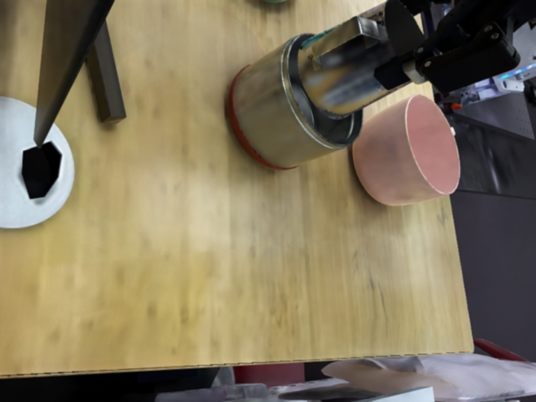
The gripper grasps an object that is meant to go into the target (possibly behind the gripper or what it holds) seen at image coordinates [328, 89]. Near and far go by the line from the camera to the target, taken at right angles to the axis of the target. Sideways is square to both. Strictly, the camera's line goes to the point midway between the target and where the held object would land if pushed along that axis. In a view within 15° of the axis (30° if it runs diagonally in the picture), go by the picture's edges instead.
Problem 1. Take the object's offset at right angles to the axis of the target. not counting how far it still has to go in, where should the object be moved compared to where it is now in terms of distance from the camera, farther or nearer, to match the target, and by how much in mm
farther, 6 mm
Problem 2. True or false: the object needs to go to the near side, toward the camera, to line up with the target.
False
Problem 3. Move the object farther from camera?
Yes
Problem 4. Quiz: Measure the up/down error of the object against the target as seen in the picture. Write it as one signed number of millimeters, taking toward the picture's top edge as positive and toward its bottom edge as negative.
+9 mm
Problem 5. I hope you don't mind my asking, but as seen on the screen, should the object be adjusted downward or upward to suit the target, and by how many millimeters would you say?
Downward, 9 mm
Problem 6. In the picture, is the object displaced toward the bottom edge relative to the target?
No
